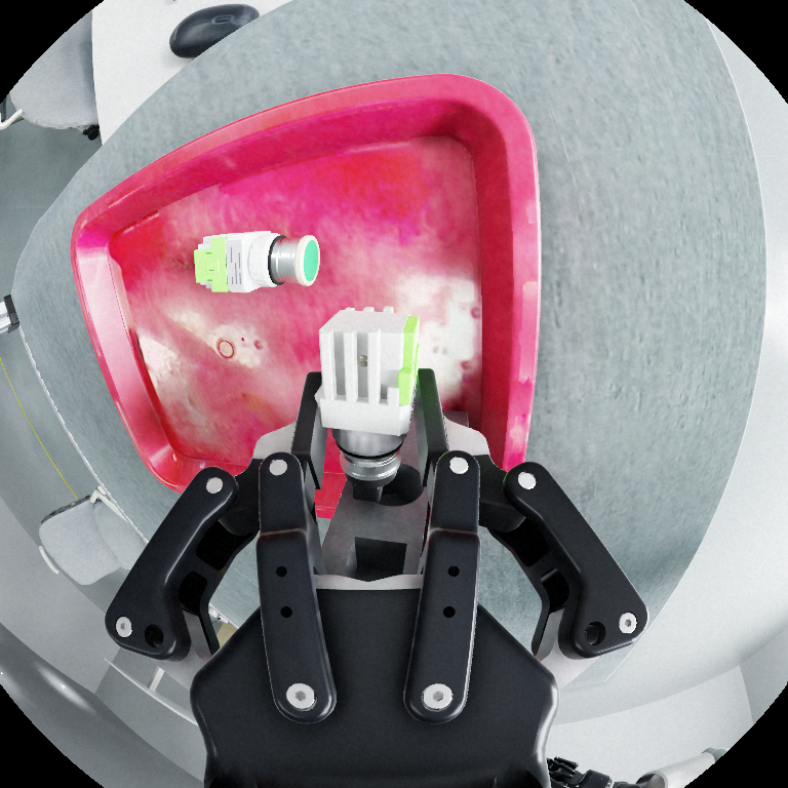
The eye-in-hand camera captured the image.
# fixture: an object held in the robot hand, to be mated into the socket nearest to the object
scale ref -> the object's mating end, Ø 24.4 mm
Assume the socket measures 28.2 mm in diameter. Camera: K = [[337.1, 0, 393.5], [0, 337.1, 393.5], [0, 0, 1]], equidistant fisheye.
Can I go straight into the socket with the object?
Not yet. Move the object 9.5 mm right and 3.5 mm away from the camera. Then guide it straight in.
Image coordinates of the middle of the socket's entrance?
(392, 482)
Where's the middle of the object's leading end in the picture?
(370, 484)
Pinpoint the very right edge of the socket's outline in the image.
(424, 482)
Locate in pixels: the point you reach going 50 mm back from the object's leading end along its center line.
(369, 379)
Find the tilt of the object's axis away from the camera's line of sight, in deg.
45°
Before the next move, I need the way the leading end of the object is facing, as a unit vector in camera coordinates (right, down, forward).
[-0.03, 0.87, 0.50]
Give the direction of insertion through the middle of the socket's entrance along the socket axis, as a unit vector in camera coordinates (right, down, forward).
[-0.02, 0.88, 0.48]
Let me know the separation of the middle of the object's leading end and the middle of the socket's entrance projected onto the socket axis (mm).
2.3 mm
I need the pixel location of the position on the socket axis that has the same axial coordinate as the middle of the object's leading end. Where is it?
(392, 478)
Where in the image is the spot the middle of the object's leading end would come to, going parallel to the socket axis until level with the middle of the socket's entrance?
(370, 488)
